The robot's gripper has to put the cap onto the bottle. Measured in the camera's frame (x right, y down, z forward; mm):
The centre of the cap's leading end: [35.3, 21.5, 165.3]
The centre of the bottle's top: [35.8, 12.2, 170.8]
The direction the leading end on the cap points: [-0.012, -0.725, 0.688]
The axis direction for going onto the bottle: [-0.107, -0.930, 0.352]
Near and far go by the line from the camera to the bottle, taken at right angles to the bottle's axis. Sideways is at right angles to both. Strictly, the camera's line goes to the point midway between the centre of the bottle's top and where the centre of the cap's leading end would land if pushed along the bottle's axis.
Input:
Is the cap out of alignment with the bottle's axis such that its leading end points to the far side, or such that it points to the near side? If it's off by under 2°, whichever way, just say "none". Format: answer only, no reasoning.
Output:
Far side
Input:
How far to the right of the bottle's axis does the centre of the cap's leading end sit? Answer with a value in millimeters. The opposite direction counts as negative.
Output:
-1.2
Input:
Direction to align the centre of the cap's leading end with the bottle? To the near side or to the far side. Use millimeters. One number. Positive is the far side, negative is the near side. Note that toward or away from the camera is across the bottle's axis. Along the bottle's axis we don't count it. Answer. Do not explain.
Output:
2.2
